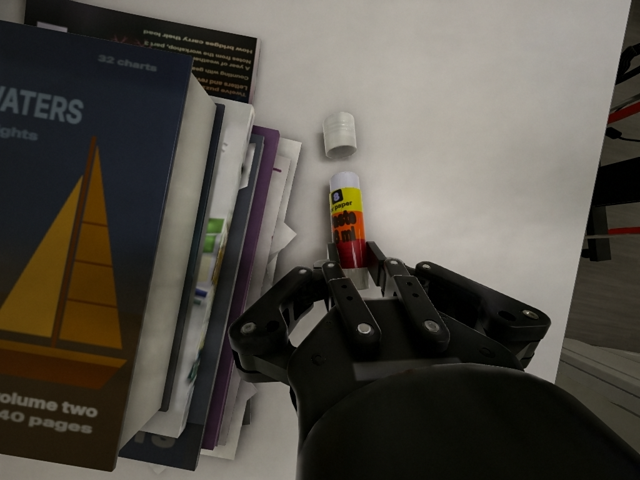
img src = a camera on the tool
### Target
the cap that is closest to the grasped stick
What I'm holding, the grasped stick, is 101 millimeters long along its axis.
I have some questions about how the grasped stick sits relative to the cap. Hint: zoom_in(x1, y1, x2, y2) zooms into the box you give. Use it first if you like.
zoom_in(250, 100, 420, 270)
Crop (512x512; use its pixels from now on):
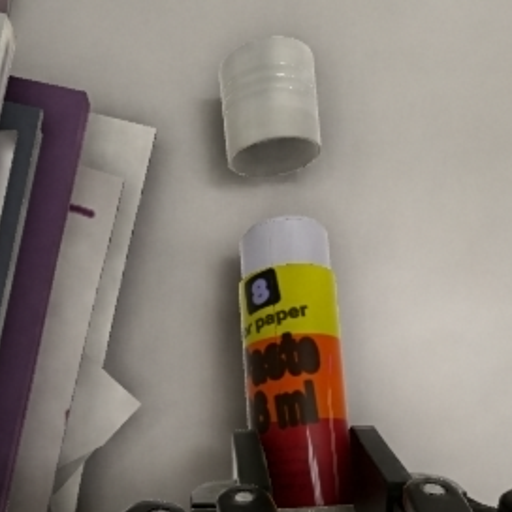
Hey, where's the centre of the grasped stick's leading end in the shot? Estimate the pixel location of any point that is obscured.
(282, 233)
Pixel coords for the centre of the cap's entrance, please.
(274, 158)
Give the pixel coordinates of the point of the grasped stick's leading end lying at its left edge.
(243, 238)
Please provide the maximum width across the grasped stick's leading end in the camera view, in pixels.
80
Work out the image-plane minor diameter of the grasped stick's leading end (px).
35
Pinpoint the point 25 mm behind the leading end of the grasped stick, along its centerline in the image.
(288, 311)
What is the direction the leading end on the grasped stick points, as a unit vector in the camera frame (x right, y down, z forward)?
[-0.06, -0.99, 0.13]
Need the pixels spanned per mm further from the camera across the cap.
1.3
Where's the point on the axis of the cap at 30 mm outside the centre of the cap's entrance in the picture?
(283, 254)
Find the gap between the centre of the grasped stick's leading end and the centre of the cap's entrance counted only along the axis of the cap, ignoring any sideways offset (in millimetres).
24
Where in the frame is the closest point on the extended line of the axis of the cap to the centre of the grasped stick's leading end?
(281, 234)
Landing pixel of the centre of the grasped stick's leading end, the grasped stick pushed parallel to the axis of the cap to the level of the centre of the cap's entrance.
(275, 155)
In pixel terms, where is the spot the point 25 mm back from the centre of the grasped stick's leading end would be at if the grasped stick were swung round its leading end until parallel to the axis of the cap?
(290, 313)
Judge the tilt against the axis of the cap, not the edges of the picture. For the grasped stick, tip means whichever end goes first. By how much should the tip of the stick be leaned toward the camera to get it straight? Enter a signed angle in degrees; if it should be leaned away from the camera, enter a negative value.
8.5°
